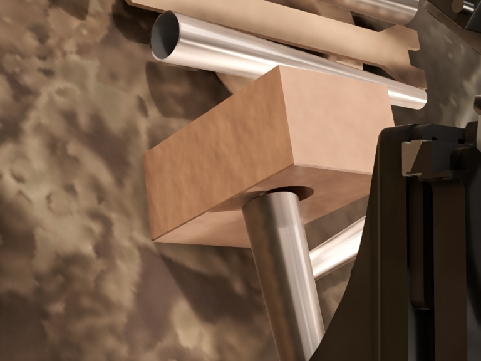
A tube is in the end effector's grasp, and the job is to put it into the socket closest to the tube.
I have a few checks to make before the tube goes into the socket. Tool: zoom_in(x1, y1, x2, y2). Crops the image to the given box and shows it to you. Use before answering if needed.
zoom_in(90, 91, 360, 361)
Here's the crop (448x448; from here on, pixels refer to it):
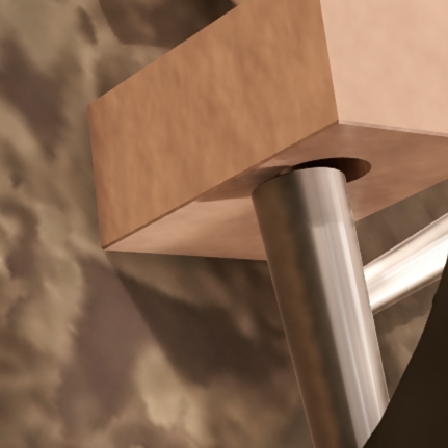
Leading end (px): (297, 184)
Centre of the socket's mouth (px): (322, 173)
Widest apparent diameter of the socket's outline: 99 px
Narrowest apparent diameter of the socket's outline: 29 px
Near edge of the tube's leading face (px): (295, 169)
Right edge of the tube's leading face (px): (344, 174)
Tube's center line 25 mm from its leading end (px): (322, 294)
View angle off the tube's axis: 72°
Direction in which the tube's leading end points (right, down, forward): [-0.20, -0.92, 0.33]
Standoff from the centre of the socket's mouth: 1.5 mm
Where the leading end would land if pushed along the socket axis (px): (296, 178)
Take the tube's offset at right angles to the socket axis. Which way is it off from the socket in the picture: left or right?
Left
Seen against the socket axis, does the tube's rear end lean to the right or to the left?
Right
